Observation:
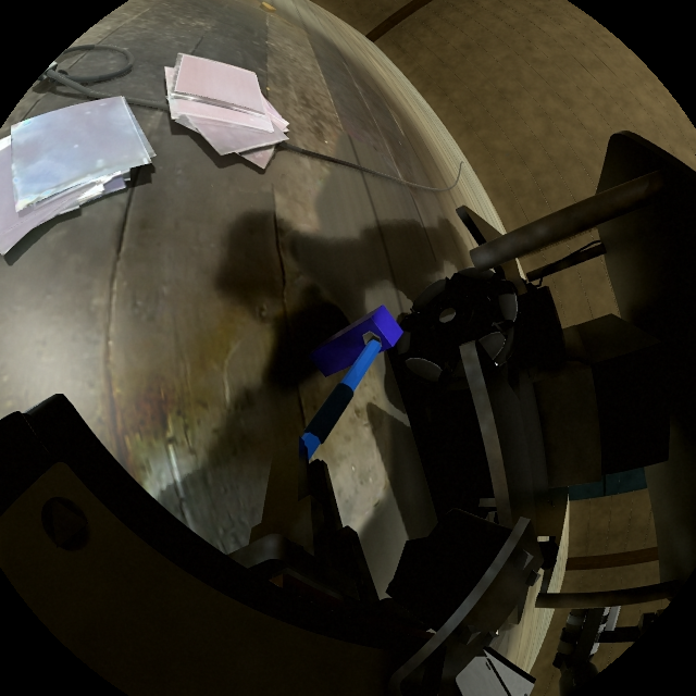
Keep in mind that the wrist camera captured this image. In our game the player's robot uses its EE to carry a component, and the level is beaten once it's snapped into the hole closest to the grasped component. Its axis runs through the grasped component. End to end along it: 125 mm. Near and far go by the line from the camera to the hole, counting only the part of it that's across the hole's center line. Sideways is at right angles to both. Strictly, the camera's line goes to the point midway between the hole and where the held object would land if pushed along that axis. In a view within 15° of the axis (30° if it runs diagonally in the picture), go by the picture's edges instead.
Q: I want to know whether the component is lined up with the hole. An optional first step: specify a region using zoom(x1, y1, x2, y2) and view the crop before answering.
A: zoom(310, 300, 420, 410)
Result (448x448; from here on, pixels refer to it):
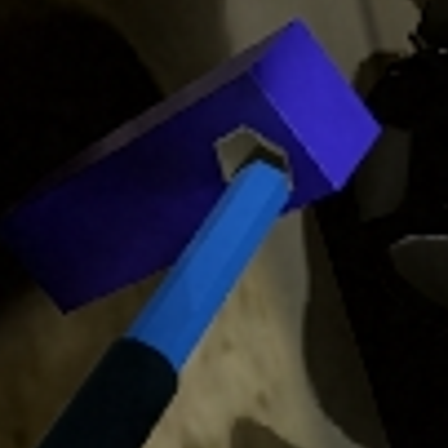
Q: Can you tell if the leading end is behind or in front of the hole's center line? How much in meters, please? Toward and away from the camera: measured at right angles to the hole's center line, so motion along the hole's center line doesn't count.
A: In front, 0.004 m
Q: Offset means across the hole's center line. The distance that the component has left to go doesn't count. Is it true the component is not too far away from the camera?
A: Yes
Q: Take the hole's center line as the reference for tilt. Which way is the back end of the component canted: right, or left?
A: It's canted right.
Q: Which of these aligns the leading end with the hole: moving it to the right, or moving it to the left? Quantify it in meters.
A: Left, 0.003 m
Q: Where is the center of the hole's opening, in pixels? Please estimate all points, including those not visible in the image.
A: (254, 166)
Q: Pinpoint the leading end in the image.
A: (264, 183)
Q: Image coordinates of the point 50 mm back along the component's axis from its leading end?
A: (125, 393)
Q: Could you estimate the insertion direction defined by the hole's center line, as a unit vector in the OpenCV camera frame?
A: [0.49, -0.55, 0.67]
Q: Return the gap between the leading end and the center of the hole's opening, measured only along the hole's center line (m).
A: 0.006 m
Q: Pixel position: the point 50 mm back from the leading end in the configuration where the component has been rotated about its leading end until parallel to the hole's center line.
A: (108, 378)
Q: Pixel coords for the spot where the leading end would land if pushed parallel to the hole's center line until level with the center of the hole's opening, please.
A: (278, 165)
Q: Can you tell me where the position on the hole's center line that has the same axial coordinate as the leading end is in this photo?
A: (239, 183)
